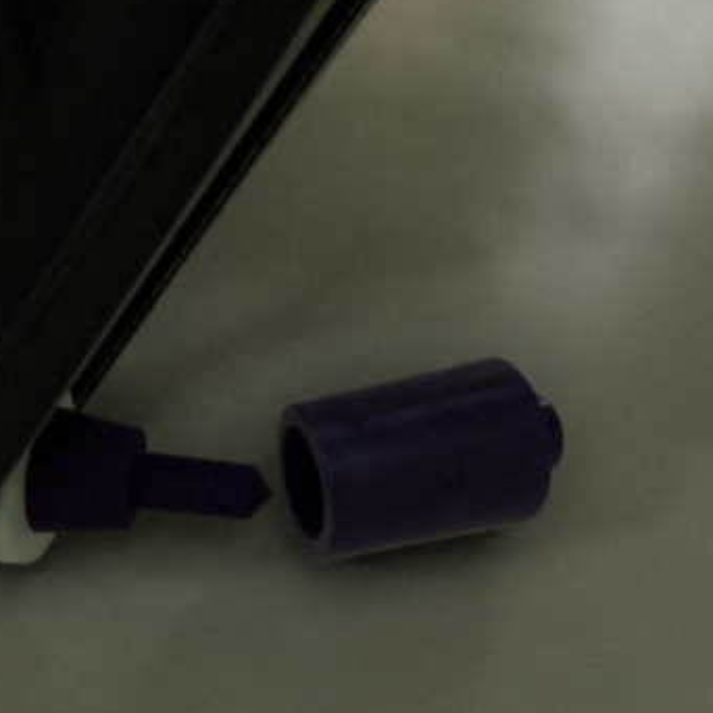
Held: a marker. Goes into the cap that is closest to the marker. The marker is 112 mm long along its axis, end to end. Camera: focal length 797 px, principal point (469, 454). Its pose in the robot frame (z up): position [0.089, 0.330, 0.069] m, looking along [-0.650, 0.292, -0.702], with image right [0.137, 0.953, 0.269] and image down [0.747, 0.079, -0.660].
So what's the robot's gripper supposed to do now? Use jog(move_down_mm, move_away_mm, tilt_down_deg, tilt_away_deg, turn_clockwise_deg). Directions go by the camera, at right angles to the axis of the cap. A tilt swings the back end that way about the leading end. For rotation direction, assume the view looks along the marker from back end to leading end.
jog(-0.5, 2.5, 19, -17, 0)
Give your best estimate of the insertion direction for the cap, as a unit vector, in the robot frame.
[-0.34, 0.94, 0.01]
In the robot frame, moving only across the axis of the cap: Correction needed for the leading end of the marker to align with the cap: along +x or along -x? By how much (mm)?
-x, 2 mm
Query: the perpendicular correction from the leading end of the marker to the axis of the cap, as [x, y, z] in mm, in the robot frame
[-1.8, -0.6, -1.7]
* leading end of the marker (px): (273, 494)
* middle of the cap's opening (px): (302, 483)
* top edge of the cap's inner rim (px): (289, 425)
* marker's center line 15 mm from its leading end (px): (97, 474)
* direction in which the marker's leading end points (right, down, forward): [0.97, 0.13, 0.19]
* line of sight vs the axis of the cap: 73°
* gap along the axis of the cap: 4 mm
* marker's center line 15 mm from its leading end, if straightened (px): (94, 533)
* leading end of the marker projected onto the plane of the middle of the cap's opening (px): (311, 486)
